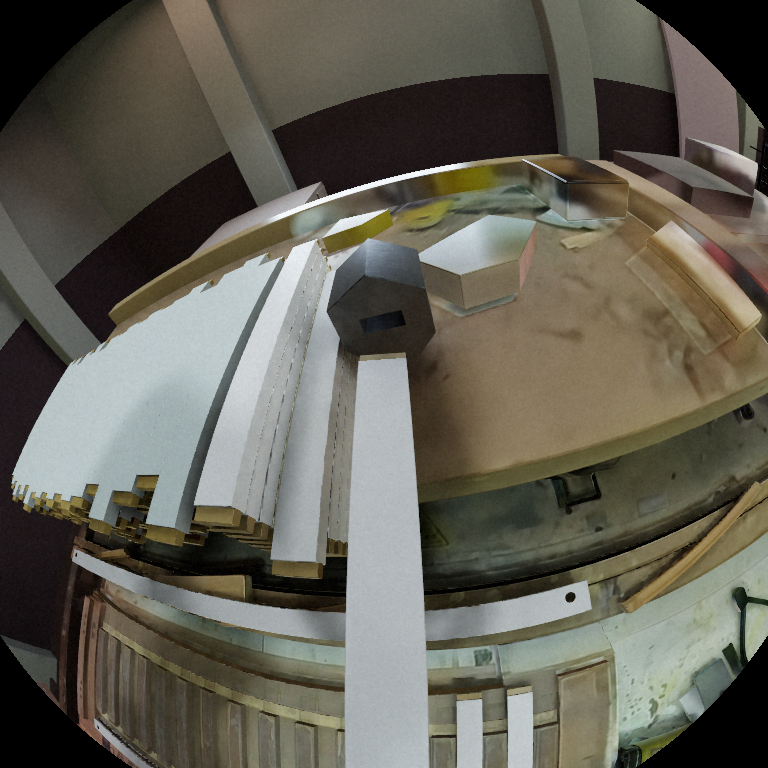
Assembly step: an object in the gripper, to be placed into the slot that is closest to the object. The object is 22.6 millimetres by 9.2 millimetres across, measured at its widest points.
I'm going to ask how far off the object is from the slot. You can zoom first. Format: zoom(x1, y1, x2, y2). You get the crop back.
zoom(250, 260, 510, 520)
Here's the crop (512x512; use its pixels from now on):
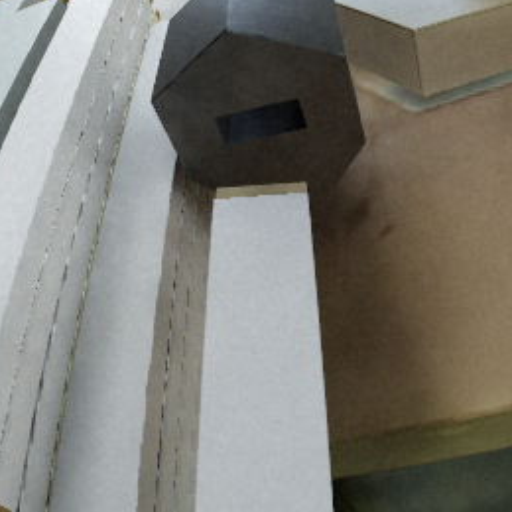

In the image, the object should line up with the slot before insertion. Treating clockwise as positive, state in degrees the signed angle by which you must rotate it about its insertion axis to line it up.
-11.3°

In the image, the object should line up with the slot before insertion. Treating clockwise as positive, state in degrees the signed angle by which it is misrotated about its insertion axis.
+11.3°

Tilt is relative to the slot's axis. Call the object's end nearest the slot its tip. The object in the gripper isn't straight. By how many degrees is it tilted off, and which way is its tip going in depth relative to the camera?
3.5°, tip away from the camera

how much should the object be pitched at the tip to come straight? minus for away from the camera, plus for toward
+3.5°
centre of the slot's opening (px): [261, 122]
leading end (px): [261, 191]
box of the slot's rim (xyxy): [214, 98, 307, 145]
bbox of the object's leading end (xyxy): [215, 181, 307, 201]
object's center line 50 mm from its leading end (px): [263, 359]
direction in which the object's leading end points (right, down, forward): [-0.01, -0.72, 0.70]
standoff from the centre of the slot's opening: 28 mm
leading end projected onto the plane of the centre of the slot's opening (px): [261, 123]
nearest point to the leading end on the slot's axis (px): [261, 190]
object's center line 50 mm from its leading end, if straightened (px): [262, 367]
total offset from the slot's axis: 0 mm
